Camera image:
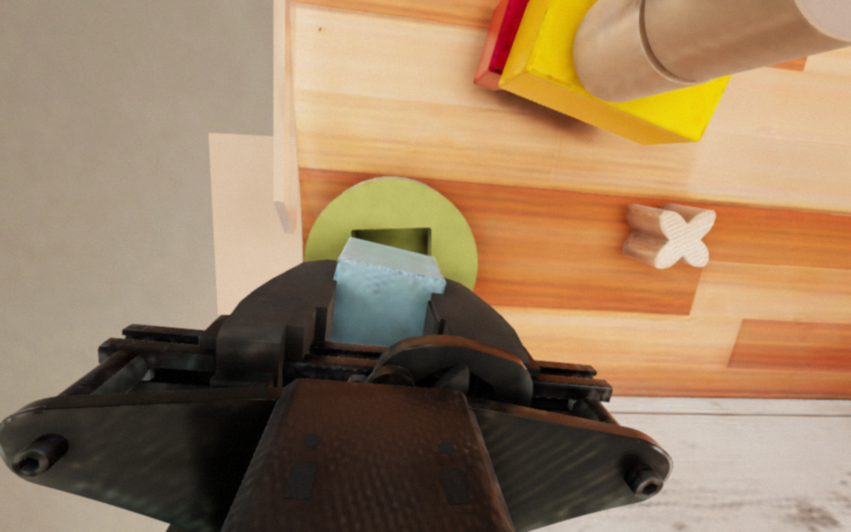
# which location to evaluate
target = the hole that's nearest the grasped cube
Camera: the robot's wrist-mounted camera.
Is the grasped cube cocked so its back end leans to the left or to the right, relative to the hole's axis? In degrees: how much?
0°
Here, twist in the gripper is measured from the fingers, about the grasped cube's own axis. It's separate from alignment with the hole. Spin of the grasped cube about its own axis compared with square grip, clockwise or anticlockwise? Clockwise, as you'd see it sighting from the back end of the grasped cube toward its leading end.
clockwise
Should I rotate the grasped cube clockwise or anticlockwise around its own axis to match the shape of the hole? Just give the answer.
anticlockwise
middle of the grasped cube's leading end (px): (381, 288)
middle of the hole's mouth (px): (392, 268)
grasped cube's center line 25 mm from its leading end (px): (380, 317)
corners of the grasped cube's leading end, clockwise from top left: (349, 235), (434, 256), (411, 336), (329, 318)
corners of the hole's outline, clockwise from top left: (350, 229), (431, 227), (431, 304), (355, 307)
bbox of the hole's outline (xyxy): [350, 227, 431, 307]
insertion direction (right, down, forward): [-0.09, -0.27, 0.96]
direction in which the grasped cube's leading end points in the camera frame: [-0.10, -0.27, 0.96]
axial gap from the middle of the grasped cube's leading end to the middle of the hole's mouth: 27 mm
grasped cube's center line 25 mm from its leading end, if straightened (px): (380, 317)
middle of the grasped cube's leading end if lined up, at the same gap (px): (393, 290)
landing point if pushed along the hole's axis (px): (383, 266)
